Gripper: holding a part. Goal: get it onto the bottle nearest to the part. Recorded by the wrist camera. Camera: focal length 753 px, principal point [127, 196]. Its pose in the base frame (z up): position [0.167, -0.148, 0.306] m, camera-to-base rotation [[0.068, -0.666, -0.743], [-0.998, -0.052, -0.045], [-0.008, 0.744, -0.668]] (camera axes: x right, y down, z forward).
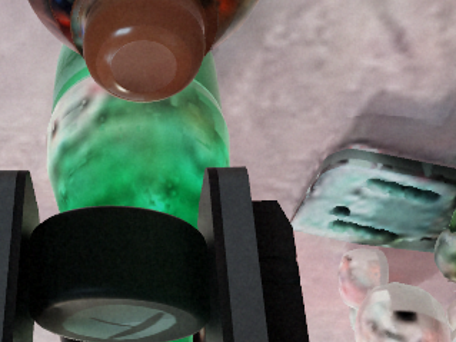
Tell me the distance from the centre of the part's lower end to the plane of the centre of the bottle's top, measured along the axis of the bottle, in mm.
42.1

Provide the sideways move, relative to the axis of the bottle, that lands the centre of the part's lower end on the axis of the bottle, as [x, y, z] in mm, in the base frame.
[4.6, -4.5, 0.0]

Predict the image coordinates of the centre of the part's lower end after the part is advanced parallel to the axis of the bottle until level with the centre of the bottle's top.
[121, 83]

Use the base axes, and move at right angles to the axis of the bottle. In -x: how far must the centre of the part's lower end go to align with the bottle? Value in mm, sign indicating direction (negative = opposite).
-4.6

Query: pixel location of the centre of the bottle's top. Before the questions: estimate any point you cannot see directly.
[144, 67]

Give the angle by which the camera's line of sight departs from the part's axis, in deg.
67

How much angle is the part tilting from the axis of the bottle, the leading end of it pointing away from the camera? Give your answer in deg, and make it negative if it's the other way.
-16

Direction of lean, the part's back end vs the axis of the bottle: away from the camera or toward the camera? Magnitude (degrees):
16° away

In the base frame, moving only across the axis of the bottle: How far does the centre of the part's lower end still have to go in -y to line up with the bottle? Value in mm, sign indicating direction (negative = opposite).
4.5

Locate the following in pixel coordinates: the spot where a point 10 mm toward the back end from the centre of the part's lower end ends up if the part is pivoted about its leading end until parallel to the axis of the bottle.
[117, 284]

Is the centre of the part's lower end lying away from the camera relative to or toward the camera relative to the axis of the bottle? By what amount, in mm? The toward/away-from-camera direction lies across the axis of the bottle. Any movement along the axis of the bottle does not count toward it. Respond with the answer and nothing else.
4.3 mm away

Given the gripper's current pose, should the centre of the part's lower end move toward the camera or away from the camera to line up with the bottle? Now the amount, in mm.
4.3 mm toward

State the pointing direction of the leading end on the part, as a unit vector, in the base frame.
[0.27, 0.03, -0.96]

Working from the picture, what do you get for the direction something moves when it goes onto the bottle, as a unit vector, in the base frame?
[0.00, 0.00, -1.00]

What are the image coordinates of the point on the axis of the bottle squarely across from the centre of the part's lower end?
[145, 222]

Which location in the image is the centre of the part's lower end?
[118, 237]

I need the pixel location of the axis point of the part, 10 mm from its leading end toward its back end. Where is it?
[117, 291]
